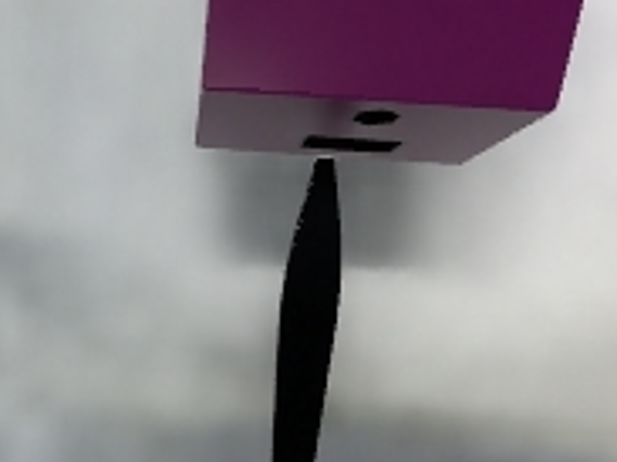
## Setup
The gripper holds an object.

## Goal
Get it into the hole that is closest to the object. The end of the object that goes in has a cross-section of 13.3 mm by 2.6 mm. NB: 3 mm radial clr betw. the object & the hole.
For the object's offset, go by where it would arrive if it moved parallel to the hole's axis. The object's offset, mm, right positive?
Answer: -4.6 mm
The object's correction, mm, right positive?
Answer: 4.6 mm
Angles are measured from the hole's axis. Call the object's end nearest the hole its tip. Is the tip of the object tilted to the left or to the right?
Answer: The tip is tilted to the left.
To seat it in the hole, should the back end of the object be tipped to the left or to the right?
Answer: left
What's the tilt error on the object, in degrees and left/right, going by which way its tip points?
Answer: 3.1° left
